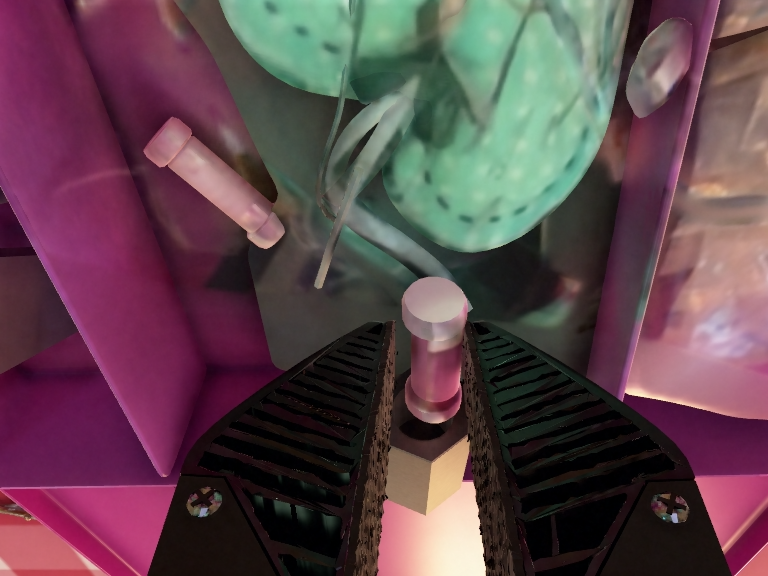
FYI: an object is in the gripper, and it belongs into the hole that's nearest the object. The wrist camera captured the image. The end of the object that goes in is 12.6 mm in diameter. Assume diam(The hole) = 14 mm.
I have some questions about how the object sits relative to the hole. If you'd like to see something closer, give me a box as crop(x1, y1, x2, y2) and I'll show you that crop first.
crop(320, 270, 540, 490)
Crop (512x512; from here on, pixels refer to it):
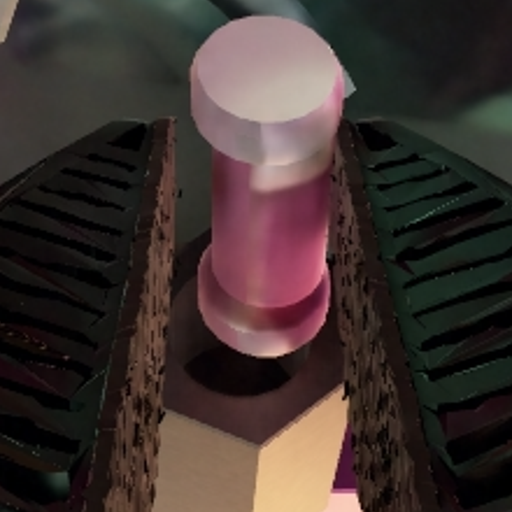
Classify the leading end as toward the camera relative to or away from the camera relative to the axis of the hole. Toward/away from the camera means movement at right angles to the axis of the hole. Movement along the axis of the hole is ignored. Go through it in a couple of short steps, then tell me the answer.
Leading end at (262, 304), hole at (239, 327)
Gap along the axis ≈ 1.3 mm
Pushed straight in, it lands at (261, 310)
Its miss has a component of 19.7 px away from the camera
Scale that way ≈ 9.5 px/mm
Offset = 19.7 / 9.5 = 2.1 mm
Final answer: Away
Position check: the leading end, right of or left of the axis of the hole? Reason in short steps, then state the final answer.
Leading end at (262, 304), hole at (239, 327)
Gap along the axis ≈ 1.3 mm
Pushed straight in, it lands at (261, 310)
Its miss has a component of 20.6 px right
Scale that way ≈ 10.31 px/mm
Offset = 20.6 / 10.31 = 2.0 mm
Final answer: Right
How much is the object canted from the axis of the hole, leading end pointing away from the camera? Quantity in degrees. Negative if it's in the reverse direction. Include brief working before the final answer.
If it were straight, the object would be seen about 25° from end-on
It's seen about 31° from end-on
Its back end leans 31 - 25 = 6° away from the camera, so its leading end points toward the camera
Final answer: -6
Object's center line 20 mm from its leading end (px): (274, 184)
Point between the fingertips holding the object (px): (251, 150)
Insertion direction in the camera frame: [0.02, 0.56, 0.83]
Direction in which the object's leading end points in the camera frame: [0.00, 0.65, 0.76]
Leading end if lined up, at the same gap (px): (240, 322)
